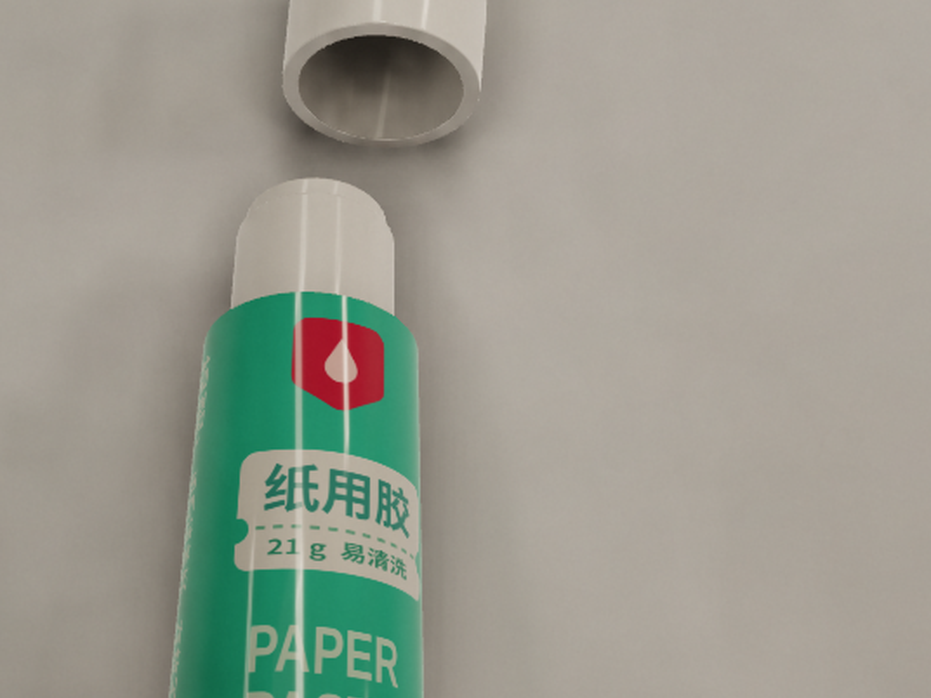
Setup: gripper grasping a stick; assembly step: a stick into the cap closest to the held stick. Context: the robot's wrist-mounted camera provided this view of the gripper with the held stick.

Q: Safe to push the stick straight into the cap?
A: Not yet. Swing the stick's back end 3° left and 11° away from the camera, pivoting on its leading end. Move the stick 6.4 mm right and 3.1 mm towards the camera. Then guide it straight in.
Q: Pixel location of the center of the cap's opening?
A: [380, 91]
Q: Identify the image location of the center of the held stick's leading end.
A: [316, 226]
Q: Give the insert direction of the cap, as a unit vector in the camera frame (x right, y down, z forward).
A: [0.10, -0.96, 0.27]
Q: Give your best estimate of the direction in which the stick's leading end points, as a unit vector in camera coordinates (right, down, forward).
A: [0.04, -0.89, 0.46]
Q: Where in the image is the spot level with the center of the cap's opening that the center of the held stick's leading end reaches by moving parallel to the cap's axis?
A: [329, 102]
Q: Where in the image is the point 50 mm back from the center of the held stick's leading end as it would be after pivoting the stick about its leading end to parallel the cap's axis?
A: [273, 627]
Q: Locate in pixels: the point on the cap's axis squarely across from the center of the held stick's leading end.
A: [368, 218]
